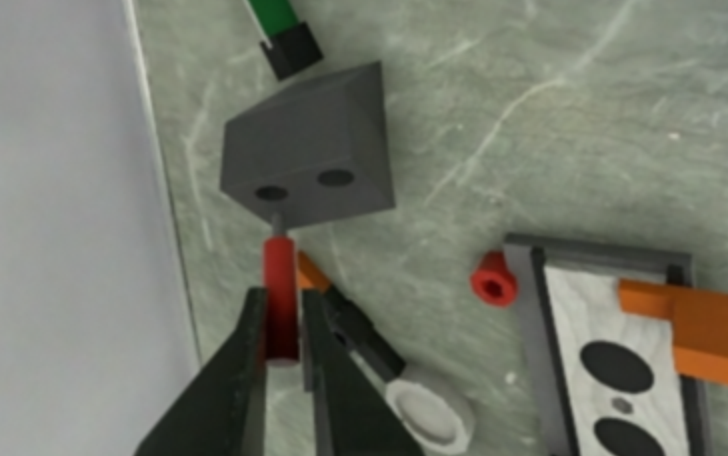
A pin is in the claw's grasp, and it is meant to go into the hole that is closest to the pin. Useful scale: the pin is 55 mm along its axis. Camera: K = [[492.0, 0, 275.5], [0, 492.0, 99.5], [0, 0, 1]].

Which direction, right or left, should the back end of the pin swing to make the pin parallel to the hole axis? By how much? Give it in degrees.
Left, 1°
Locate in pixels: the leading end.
(279, 212)
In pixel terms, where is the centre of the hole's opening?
(271, 193)
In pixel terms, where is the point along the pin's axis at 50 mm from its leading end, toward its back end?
(280, 347)
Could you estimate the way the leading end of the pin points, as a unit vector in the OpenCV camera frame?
[-0.01, -0.76, 0.65]
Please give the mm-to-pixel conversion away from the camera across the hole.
1.0
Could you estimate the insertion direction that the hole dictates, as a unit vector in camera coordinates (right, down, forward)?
[0.01, -0.80, 0.59]
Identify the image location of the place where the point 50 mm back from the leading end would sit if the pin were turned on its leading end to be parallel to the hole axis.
(277, 349)
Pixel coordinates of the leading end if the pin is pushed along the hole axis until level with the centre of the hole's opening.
(279, 189)
